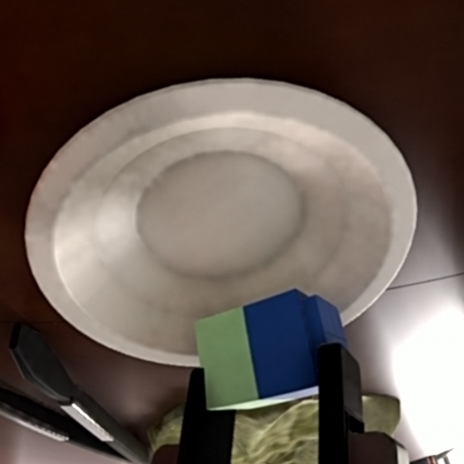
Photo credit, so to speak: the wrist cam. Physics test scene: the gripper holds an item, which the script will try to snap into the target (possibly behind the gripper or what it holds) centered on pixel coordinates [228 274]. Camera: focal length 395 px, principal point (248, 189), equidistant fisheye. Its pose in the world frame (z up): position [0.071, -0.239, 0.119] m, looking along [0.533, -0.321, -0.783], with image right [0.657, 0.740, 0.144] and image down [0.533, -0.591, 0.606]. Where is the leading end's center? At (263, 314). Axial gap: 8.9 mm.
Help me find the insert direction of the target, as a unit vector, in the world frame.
[0.00, 0.00, -1.00]

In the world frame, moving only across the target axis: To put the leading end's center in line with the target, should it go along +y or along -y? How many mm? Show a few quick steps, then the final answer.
Move right ≈ -9.6 mm, along [0.58, 0.81, 0.00]
Move farther from the camera ≈ -15.2 mm, along [0.81, -0.58, 0.00]
y: -9.6 × 0.81 + -15.2 × -0.58 = 1.0 mm
Answer: +y, 1.0 mm

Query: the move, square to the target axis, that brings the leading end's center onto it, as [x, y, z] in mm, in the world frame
[-18.0, 1.1, 0.0]

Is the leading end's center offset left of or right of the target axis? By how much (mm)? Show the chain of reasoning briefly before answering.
Leading end at (263, 314), target at (228, 274)
Gap along the axis ≈ 8.9 mm
Pushed straight in, it lands at (259, 295)
Its miss has a component of 26.9 px right
Scale that way ≈ 2.79 px/mm
Offset = 26.9 / 2.79 = 9.6 mm
Answer: Right, 9.6 mm

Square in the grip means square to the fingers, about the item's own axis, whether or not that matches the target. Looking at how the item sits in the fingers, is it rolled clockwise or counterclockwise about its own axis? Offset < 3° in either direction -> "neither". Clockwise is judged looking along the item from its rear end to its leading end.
neither

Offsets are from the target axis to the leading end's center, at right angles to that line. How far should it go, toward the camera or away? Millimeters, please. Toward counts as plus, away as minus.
+15.2 mm

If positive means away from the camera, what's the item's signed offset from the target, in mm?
+15.2 mm

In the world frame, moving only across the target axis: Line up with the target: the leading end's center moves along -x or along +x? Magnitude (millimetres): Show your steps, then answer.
Move right ≈ -9.6 mm, along [0.58, 0.81, 0.00]
Move farther from the camera ≈ -15.2 mm, along [0.81, -0.58, 0.00]
x: -9.6 × 0.58 + -15.2 × 0.81 = -17.9 mm
Answer: -x, 17.9 mm

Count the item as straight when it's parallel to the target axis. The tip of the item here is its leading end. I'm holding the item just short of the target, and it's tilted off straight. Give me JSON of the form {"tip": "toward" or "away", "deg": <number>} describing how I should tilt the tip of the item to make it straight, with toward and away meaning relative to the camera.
{"tip": "away", "deg": 17}

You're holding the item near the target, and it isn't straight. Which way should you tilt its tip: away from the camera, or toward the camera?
away

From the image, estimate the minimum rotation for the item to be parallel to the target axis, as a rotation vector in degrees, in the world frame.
[-10, -14, 0]

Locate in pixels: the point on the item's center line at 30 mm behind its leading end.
(279, 395)

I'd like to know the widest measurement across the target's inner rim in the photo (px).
354 px

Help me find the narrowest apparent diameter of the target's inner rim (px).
248 px

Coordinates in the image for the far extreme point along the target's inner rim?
(247, 356)

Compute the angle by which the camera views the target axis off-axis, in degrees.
50°

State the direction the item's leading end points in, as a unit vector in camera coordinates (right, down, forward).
[-0.16, -0.81, 0.57]
